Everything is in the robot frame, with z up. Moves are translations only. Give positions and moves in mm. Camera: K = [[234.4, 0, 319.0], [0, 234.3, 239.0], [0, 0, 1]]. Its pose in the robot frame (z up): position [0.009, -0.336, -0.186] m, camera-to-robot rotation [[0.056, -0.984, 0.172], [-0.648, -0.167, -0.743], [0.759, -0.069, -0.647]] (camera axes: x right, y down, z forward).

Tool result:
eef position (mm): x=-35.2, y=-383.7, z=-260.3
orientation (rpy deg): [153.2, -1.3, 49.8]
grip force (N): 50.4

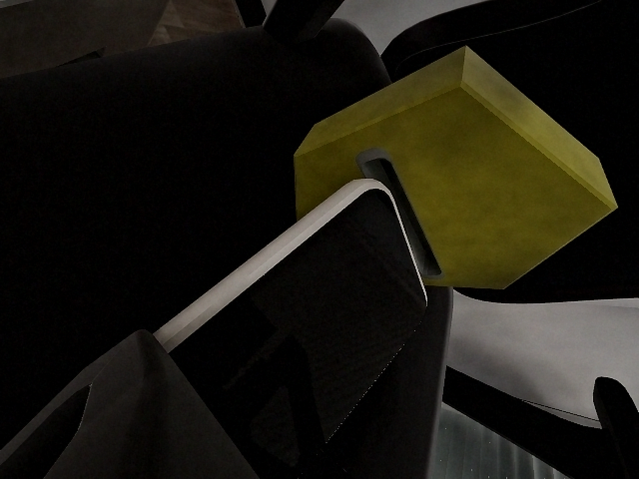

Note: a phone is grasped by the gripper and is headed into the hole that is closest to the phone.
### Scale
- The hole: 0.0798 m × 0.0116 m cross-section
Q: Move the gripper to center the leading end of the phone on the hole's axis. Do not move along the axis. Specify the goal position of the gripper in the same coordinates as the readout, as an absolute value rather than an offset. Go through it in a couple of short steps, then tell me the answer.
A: Now at x=-35.2, y=-383.7, z=-260.3
Move by x=-0.1, y=-0.2, z=-0.1
x: -35.2 - 0.1 = -35.3
y: -383.7 - 0.2 = -383.9
z: -260.3 - 0.1 = -260.4
Answer: x=-35.3, y=-383.9, z=-260.4
